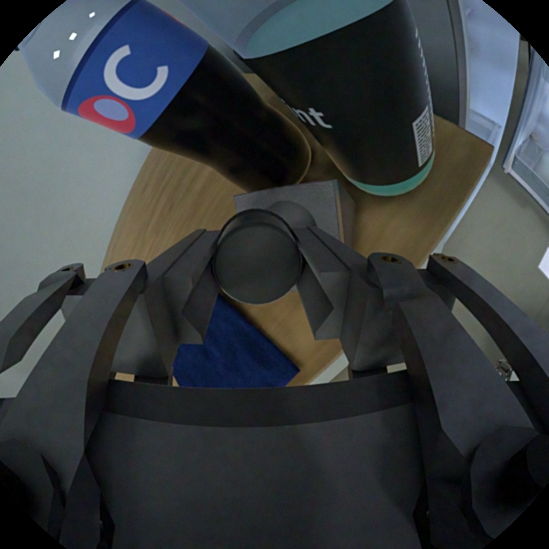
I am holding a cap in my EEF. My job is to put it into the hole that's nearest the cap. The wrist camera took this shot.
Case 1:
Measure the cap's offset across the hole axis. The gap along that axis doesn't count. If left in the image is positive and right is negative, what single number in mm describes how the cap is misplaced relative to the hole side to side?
+5.3 mm
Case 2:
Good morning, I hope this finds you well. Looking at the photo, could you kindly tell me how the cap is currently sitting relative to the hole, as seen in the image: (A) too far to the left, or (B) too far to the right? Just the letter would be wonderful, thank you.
A
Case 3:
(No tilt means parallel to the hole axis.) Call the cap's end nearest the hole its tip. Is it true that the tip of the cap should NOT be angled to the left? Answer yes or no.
yes
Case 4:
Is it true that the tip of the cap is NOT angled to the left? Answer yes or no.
no
